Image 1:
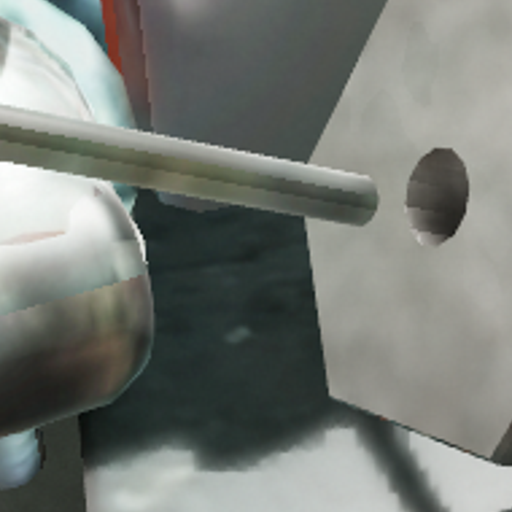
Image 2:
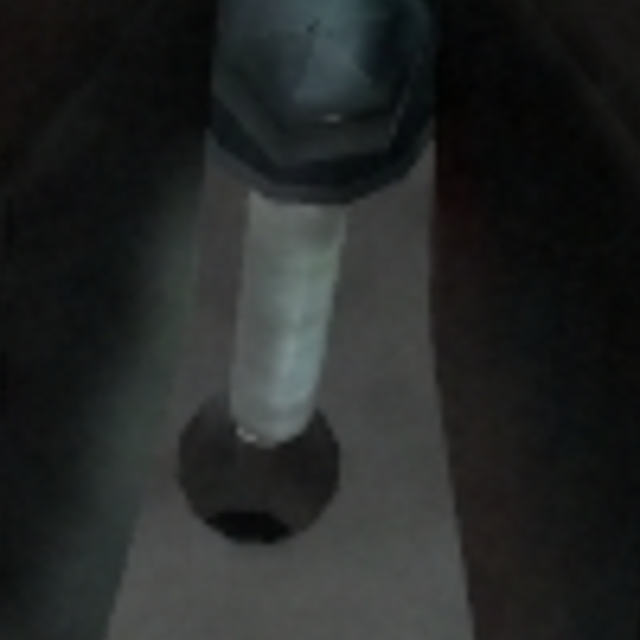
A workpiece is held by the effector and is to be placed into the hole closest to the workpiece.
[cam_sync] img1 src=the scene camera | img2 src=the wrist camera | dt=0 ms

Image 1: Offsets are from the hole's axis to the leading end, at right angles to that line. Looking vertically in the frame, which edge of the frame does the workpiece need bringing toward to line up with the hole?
The top edge
